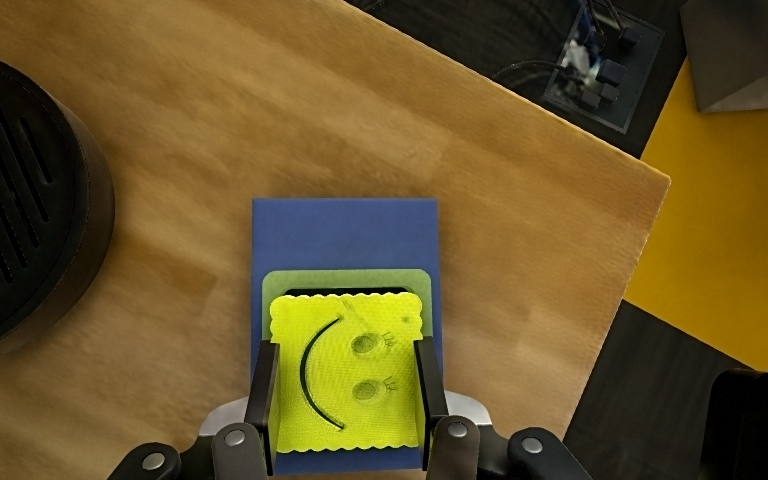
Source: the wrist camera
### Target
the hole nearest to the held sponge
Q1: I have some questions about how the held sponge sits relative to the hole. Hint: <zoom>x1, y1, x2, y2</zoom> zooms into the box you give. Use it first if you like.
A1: <zoom>260, 230, 510, 480</zoom>
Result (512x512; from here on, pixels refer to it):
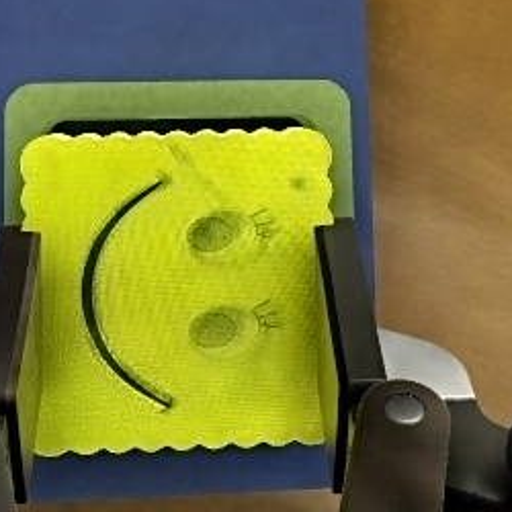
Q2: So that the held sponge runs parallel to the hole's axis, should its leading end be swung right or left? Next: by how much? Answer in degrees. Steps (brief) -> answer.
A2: Leading end at (180, 270)
20 mm back along its center line: (179, 289)
If it were straight, that would be at (184, 281)
The difference has a component of 4.9 px left
At about 6.19 px/mm, that's 4.9 / 6.19 = 0.8 mm
Its rear end leans asin(0.8 / 20) = 2° that way, so its leading end points right
Answer: 2 degrees left
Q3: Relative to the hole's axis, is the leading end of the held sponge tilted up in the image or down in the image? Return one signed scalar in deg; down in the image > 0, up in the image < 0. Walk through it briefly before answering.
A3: Leading end at (180, 270)
20 mm back along its center line: (179, 289)
If it were straight, that would be at (184, 281)
The difference has a component of 8.4 px down in the image
At about 6.32 px/mm, that's 8.4 / 6.32 = 1.3 mm
Its rear end leans asin(1.3 / 20) = 4° that way, so its leading end points up in the image
Answer: -4
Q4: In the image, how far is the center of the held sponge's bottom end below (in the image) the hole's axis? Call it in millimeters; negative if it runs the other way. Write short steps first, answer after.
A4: Leading end at (180, 270), hole at (181, 256)
Gap along the axis ≈ 3.3 mm
Pushed straight in, it lands at (179, 268)
Its miss has a component of 12.2 px down in the image
Scale that way ≈ 5.59 px/mm
Offset = 12.2 / 5.59 = 2.2 mm
Answer: 2.2
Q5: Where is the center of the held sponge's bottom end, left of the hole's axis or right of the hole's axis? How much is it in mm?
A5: 0.4 mm left
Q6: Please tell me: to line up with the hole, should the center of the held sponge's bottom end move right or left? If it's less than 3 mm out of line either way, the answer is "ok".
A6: ok
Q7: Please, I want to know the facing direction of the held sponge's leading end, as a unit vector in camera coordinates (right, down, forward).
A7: [-0.06, 0.07, 1.00]
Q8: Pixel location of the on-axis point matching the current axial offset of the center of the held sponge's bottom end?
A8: (182, 258)
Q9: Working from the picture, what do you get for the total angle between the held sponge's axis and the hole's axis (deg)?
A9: 4
